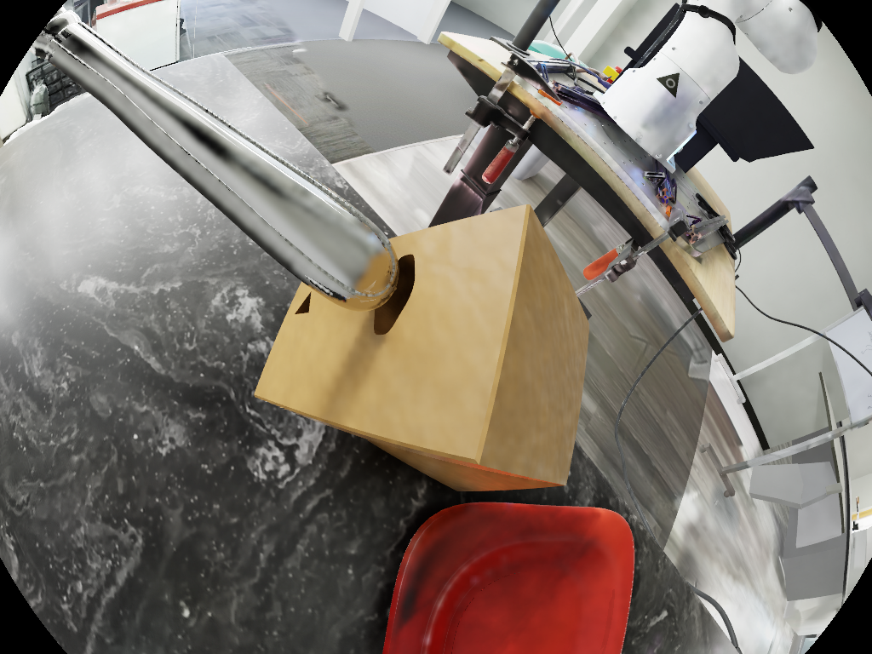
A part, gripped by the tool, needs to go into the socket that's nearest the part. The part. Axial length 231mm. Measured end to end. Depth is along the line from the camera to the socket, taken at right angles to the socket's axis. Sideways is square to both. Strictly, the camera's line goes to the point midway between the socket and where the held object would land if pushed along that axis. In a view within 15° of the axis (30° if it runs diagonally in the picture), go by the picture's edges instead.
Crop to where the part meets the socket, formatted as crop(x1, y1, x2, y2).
crop(170, 110, 490, 430)
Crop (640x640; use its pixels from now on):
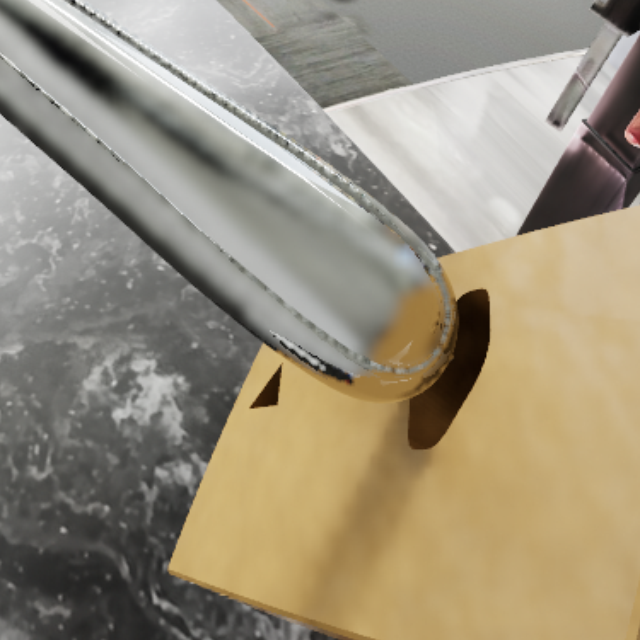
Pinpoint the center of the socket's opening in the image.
(449, 364)
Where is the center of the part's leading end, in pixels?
(444, 360)
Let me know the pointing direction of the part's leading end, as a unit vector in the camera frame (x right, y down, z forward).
[0.66, 0.50, 0.57]
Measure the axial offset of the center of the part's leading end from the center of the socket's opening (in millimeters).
0.8 mm
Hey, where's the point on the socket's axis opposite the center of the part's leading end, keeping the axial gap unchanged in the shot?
(444, 361)
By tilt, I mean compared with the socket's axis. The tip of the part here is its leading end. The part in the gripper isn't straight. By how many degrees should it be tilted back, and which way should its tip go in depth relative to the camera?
9°, tip away from the camera
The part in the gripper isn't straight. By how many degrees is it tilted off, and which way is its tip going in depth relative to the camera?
9°, tip toward the camera
